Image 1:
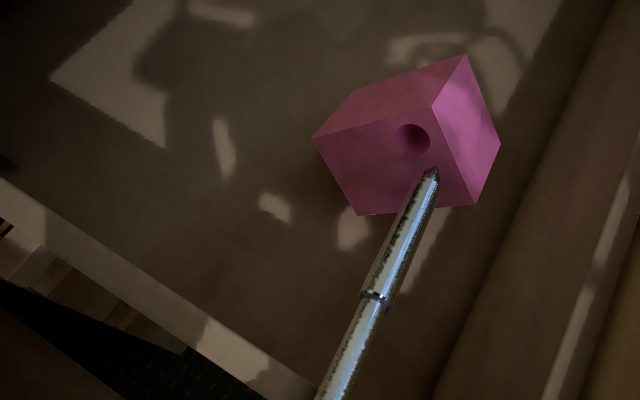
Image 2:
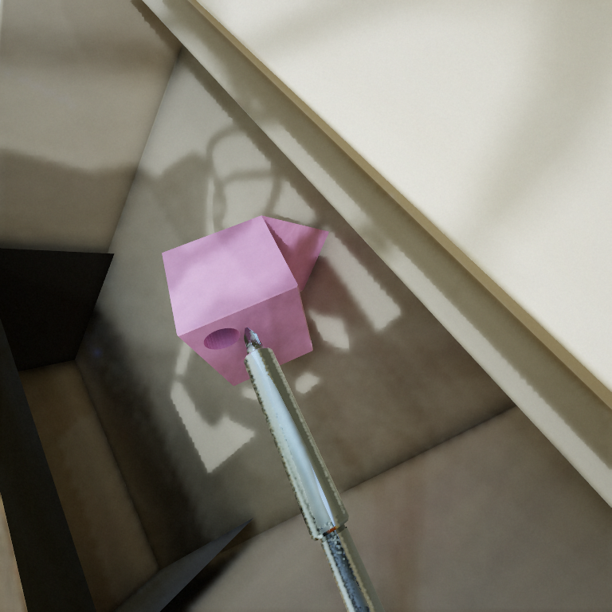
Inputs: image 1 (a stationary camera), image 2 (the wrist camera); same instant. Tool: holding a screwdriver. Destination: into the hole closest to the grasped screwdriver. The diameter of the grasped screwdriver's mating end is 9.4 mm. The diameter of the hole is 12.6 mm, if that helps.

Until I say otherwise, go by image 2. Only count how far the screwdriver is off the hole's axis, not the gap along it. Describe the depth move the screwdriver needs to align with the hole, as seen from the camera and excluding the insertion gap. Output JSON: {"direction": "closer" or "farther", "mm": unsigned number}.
{"direction": "farther", "mm": 8}
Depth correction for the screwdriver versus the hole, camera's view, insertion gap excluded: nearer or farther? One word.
farther
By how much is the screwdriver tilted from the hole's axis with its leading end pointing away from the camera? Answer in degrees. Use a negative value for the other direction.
1
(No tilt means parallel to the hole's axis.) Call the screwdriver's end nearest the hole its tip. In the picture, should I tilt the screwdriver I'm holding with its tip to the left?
No
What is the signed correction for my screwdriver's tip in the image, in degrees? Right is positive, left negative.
3°
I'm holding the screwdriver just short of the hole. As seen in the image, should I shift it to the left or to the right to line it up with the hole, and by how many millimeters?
To the left, 9 mm
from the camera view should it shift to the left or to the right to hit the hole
to the left
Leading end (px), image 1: (436, 166)
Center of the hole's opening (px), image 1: (412, 139)
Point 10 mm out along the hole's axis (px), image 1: (402, 156)
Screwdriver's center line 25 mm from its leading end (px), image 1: (413, 216)
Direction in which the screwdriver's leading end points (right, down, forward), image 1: [0.44, -0.66, 0.60]
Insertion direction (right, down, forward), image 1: [0.47, -0.63, 0.62]
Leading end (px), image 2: (246, 328)
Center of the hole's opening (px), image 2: (222, 339)
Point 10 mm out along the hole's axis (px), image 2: (229, 363)
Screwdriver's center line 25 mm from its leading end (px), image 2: (275, 396)
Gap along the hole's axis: 4 mm
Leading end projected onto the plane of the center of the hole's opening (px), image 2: (243, 319)
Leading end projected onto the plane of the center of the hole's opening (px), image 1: (440, 159)
